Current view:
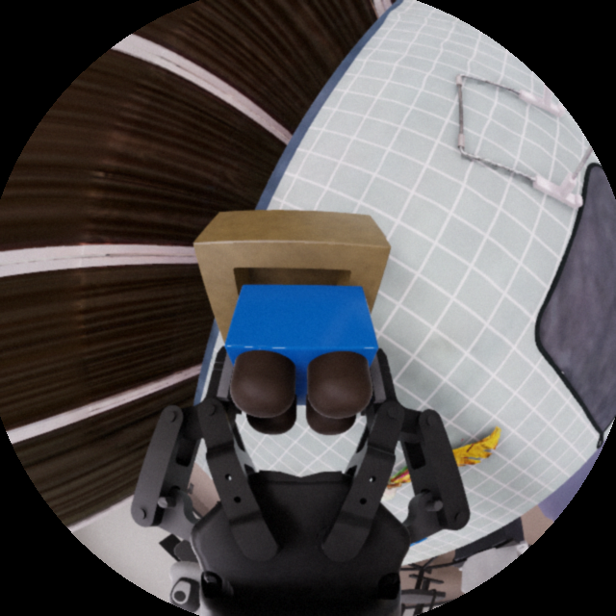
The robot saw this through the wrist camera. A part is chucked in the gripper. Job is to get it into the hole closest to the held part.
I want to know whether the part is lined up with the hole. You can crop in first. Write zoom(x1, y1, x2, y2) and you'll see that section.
zoom(210, 150, 500, 440)
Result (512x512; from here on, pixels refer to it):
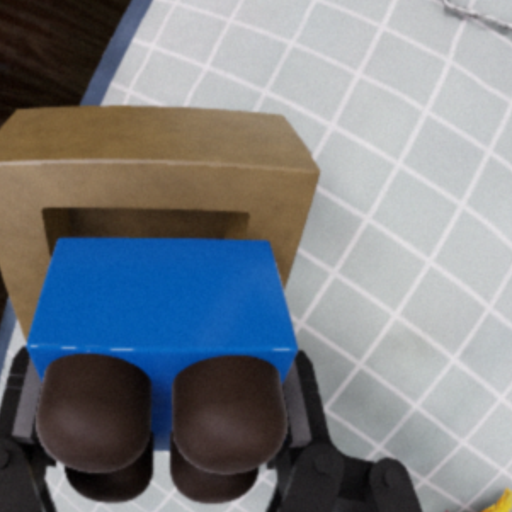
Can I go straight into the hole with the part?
Not yet. Shift the part 6.4 mm left and 2.8 mm towards the camera. Then guide it straight in.
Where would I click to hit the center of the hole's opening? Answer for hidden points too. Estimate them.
(144, 284)
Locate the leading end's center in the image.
(163, 310)
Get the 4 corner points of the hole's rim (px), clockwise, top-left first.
(40, 207), (250, 212), (222, 341), (68, 337)
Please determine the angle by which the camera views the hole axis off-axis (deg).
45
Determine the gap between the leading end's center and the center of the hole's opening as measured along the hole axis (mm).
8.9
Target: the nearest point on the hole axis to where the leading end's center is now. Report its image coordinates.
(143, 303)
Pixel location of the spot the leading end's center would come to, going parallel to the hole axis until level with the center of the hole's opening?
(163, 290)
